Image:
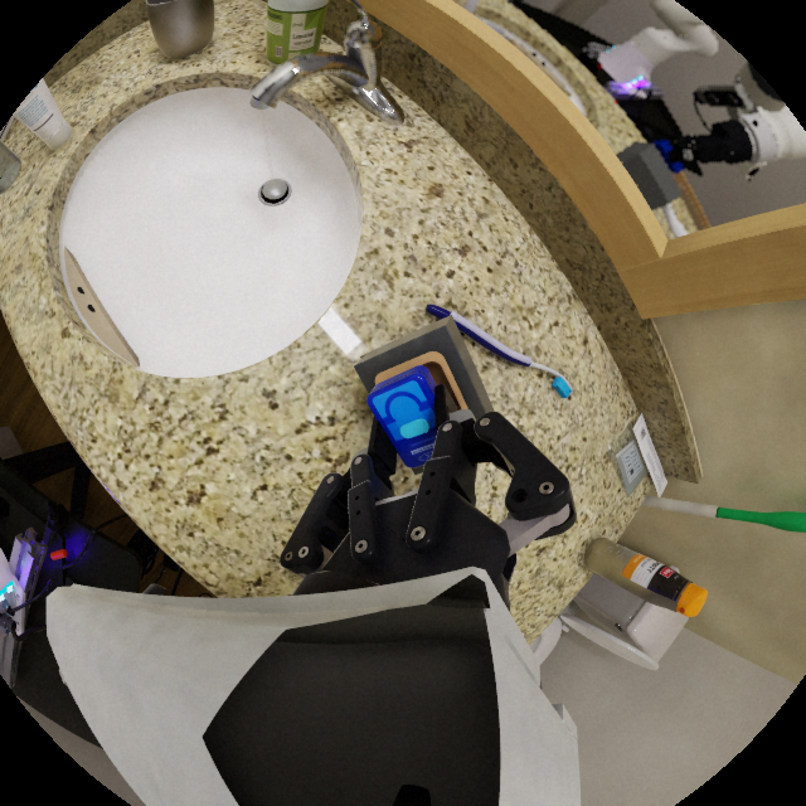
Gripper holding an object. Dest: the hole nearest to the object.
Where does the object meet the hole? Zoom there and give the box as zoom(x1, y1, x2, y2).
zoom(320, 290, 500, 470)
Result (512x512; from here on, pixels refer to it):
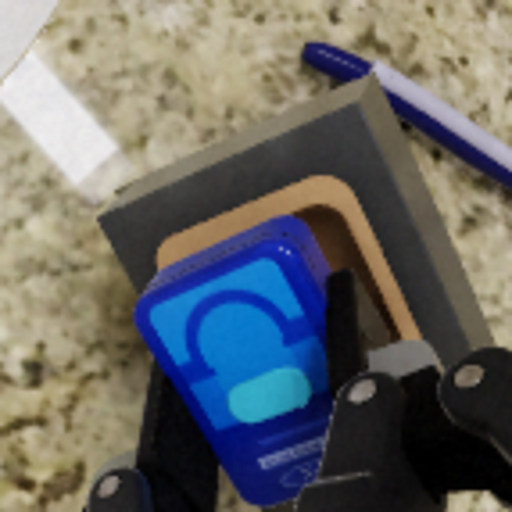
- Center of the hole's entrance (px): (306, 341)
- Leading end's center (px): (279, 347)
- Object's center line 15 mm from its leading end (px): (268, 379)
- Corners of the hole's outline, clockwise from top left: (170, 262), (334, 195), (439, 417), (282, 465)
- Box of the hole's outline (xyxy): [170, 195, 439, 465]
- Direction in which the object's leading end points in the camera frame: [0.19, -0.43, 0.88]
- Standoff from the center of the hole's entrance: 16.6 mm
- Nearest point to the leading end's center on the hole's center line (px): (293, 374)
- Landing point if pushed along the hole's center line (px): (294, 315)
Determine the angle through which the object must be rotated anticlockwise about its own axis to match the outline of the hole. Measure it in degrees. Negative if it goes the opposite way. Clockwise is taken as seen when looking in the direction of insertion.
-1
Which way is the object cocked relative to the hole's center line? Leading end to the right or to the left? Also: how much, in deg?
Left, 3°
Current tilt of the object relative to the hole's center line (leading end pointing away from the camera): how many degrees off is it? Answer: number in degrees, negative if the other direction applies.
2
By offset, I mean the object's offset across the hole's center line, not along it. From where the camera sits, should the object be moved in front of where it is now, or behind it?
behind
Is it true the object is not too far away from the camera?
Yes
